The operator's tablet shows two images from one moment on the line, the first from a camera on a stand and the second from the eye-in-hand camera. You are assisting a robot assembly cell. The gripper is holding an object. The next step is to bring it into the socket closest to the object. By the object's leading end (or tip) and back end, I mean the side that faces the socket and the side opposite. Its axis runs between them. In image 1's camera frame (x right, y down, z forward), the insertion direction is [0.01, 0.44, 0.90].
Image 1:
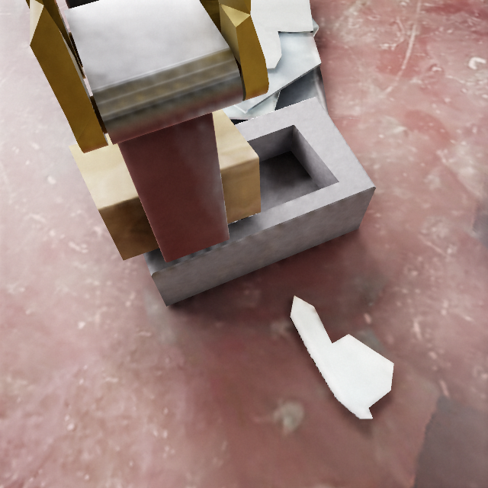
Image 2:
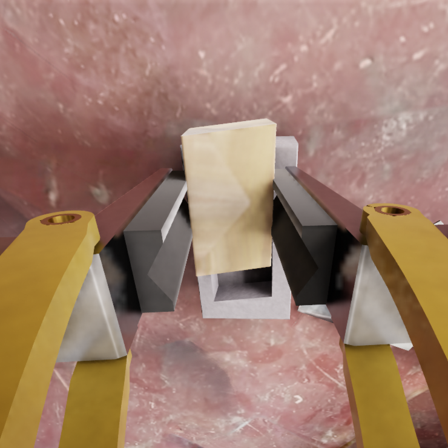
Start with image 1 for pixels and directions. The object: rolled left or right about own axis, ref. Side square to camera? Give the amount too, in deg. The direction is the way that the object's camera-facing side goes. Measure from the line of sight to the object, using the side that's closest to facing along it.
5.3° right

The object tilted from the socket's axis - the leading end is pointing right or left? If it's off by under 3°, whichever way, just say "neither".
neither

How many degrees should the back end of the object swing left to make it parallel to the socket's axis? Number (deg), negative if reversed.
-1.2

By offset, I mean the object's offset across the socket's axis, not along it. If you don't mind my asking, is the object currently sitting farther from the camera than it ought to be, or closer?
closer

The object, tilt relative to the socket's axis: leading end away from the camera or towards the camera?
Towards

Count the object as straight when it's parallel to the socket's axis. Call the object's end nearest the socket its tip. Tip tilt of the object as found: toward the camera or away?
As found, the tip is tilted 7.6° toward the camera.
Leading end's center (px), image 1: (176, 206)
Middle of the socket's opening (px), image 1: (255, 174)
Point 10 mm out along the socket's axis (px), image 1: (255, 158)
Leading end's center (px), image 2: (230, 189)
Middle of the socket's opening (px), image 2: (240, 255)
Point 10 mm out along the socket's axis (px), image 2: (238, 264)
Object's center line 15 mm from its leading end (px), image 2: (230, 198)
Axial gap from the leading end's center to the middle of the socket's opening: 2.7 mm
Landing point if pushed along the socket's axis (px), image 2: (230, 187)
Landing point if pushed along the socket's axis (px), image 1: (177, 210)

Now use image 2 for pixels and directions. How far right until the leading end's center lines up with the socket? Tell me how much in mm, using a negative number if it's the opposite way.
13.3

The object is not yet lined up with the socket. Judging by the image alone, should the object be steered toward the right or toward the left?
Toward the right
